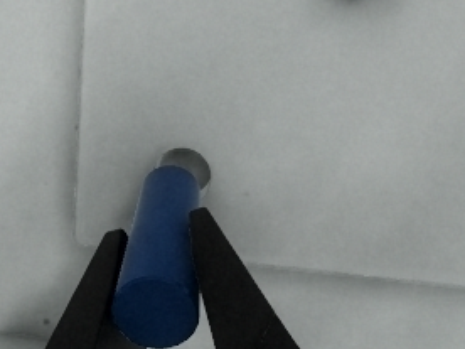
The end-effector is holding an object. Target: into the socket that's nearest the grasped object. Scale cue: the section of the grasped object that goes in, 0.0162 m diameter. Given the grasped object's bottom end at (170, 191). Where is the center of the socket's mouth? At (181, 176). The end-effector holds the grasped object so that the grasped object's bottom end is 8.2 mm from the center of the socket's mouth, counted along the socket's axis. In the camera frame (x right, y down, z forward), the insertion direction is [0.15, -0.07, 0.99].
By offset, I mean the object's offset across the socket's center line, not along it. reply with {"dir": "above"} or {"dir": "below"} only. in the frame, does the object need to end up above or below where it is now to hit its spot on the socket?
{"dir": "above"}
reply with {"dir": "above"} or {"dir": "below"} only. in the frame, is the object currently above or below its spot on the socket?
{"dir": "below"}
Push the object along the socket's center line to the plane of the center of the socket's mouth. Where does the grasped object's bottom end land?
(173, 185)
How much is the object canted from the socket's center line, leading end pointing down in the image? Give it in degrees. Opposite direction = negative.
-14
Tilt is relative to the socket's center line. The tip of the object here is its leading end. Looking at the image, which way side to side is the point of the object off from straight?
Left
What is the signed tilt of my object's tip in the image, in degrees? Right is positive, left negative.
-3°
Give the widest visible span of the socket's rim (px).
58
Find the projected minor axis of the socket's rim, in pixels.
56
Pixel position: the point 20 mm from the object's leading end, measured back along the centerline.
(165, 228)
